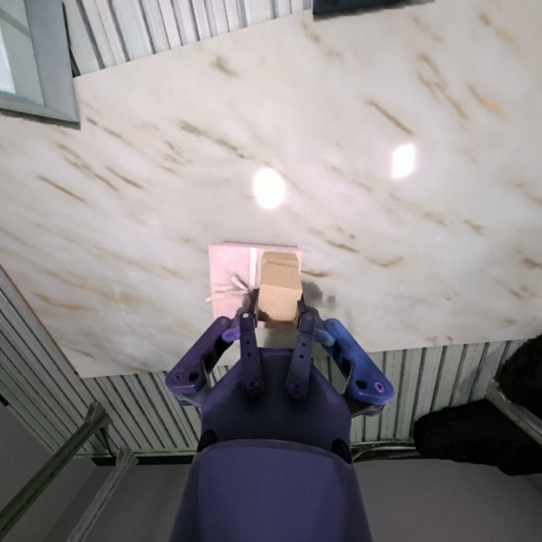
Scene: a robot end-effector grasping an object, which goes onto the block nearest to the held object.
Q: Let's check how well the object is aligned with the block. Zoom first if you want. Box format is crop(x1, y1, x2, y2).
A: crop(220, 250, 320, 350)
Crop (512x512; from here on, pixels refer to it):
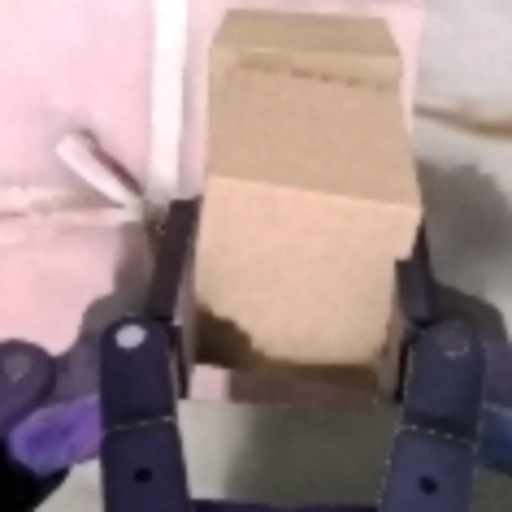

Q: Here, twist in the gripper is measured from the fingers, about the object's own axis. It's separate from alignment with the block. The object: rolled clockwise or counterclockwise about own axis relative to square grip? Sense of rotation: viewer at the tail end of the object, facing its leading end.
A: Clockwise

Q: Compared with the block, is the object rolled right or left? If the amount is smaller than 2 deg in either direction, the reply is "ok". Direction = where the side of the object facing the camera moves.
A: Right

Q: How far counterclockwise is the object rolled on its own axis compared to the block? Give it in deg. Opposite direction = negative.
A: -6

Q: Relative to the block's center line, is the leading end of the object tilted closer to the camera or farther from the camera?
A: Closer

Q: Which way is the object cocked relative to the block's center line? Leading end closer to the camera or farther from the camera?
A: Closer

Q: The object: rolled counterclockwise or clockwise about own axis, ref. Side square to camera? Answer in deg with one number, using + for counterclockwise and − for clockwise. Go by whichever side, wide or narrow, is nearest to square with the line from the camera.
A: -8

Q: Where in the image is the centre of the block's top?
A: (299, 150)

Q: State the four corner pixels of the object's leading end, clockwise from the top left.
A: (229, 64), (401, 91), (360, 250), (206, 227)

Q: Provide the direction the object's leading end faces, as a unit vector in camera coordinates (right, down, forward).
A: [0.06, -0.48, 0.88]
